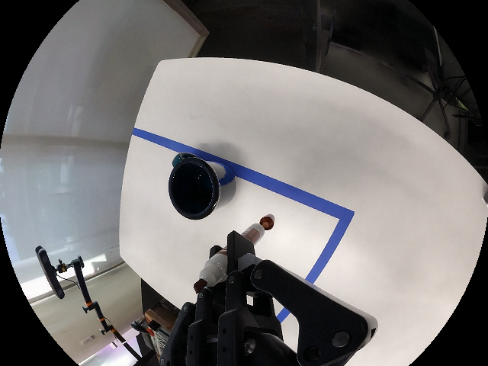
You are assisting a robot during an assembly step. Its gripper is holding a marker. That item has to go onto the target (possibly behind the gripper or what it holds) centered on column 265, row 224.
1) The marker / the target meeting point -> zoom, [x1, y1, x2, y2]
[210, 200, 310, 300]
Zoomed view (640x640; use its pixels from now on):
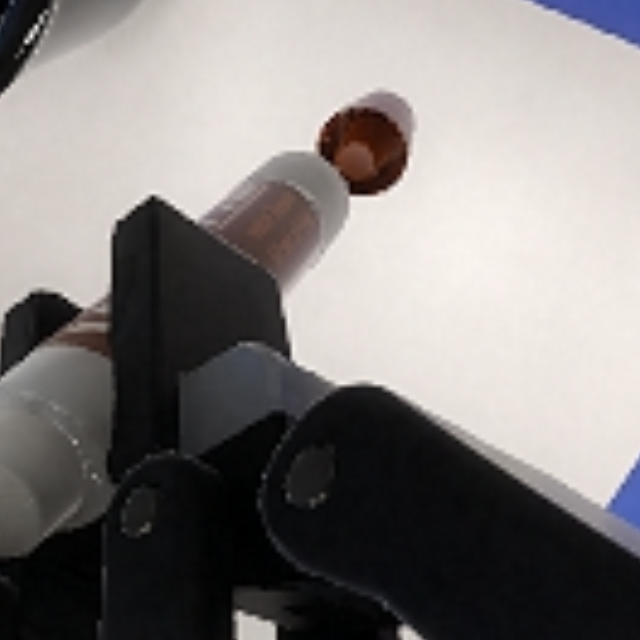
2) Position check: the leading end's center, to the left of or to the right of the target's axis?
left
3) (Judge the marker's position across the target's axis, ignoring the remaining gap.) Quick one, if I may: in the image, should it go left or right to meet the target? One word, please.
right
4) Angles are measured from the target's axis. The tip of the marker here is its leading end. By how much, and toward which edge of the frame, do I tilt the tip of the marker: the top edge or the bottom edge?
2° toward the top edge
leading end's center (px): (300, 200)
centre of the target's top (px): (355, 161)
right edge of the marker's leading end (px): (350, 205)
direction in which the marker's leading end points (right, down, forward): [0.35, -0.03, 0.93]
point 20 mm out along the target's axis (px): (332, 194)
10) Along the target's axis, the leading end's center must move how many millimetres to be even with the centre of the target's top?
Can't tell exactly at this size: about 7 to 29 mm. A closer look would help.
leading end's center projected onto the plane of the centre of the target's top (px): (333, 157)
